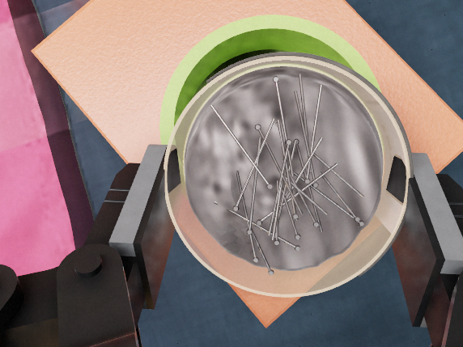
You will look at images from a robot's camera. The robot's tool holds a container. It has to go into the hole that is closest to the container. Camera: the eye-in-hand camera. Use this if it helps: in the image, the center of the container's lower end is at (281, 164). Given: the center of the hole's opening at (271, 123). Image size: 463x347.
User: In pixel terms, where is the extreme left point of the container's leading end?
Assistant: (182, 164)

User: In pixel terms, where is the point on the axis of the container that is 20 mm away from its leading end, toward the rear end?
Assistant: (283, 176)

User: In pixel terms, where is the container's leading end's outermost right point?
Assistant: (385, 164)

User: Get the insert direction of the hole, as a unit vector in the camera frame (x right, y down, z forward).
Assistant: [0.05, 0.11, 0.99]

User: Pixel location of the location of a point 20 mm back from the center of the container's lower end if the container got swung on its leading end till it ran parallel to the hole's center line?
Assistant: (286, 158)

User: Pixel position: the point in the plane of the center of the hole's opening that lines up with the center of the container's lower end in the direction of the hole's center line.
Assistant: (280, 167)

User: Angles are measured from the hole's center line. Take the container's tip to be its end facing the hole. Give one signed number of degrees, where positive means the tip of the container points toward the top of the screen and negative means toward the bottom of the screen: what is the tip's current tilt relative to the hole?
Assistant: 13.2

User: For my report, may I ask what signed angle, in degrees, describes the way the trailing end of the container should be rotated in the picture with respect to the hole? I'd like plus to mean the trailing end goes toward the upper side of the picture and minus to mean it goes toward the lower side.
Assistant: +13.2°

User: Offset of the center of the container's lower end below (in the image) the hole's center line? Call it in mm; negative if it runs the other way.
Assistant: +14

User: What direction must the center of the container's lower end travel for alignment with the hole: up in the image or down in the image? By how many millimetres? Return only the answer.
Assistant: 14 mm up
